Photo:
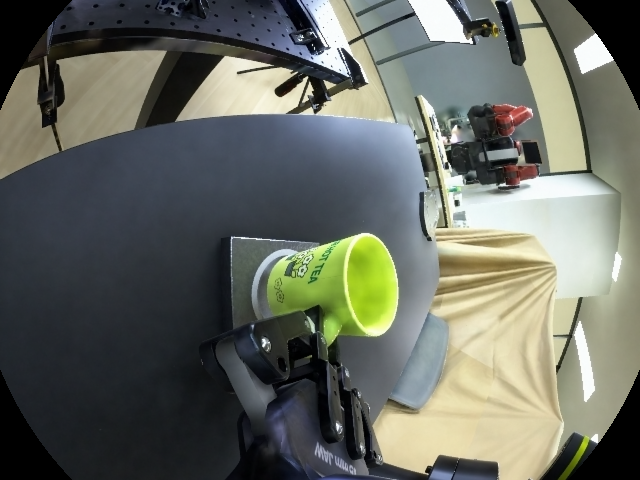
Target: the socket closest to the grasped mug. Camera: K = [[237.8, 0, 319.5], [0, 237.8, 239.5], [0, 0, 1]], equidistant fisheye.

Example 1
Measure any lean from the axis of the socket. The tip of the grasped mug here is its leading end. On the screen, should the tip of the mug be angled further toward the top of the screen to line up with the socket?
Yes

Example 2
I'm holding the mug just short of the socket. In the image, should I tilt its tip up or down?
Up

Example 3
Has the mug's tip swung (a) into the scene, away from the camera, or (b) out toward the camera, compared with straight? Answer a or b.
a

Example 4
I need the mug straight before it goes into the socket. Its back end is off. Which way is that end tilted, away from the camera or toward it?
Toward the camera.

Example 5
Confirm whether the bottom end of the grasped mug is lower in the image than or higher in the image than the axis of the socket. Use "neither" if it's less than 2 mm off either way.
neither
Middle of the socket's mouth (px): (287, 292)
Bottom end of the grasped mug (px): (298, 292)
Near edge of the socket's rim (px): (257, 287)
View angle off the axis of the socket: 43°
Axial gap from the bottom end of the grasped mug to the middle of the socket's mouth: 18.1 mm
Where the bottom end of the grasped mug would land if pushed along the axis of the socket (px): (287, 291)
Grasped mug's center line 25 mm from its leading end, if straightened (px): (316, 295)
